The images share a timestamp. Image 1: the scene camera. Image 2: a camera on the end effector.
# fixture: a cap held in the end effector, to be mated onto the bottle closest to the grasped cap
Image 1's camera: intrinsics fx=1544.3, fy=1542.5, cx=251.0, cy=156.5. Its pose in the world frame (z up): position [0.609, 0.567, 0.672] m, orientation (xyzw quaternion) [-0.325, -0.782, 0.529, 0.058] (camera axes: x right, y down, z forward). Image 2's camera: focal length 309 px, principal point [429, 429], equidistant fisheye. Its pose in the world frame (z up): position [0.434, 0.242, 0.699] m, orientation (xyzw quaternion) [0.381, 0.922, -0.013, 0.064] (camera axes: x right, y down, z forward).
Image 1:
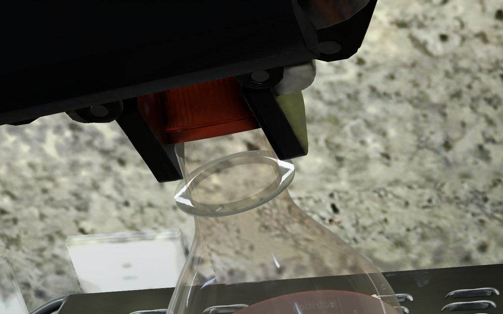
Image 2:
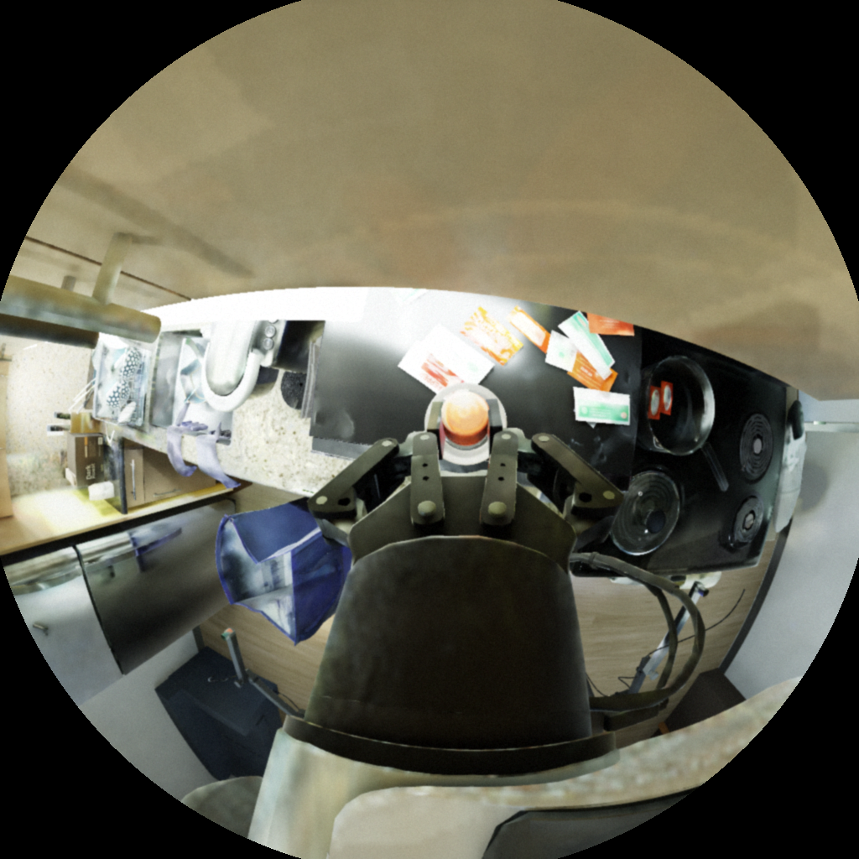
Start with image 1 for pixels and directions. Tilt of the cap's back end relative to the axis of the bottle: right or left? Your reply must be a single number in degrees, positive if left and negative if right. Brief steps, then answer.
Leading end at [222, 133]
10 mm back along its center line: [215, 95]
If it were straight, that would be at [212, 99]
The difference has a component of 4.1 px right
At about 3.84 px/mm, that's 4.1 / 3.84 = 1.1 mm
Its back end leans asin(1.1 / 10) = 6° that way, so its leading end points left
So: -6
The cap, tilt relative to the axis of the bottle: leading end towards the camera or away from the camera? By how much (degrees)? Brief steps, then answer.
If it were straight, the cap would be seen about 65° from end-on
It's seen about 88° from end-on
Its back end leans 88 - 65 = 23° away from the camera, so its leading end points towards the camera
So: 23° towards
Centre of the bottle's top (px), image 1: [233, 179]
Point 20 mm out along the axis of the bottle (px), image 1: [213, 113]
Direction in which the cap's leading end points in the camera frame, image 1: [0.18, 0.98, 0.06]
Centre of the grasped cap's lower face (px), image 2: [465, 423]
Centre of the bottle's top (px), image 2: [465, 424]
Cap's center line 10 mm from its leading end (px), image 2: [465, 417]
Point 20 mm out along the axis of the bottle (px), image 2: [464, 424]
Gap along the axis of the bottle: 13.6 mm
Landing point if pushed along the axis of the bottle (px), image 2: [466, 423]
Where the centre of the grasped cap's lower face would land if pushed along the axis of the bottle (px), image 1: [235, 178]
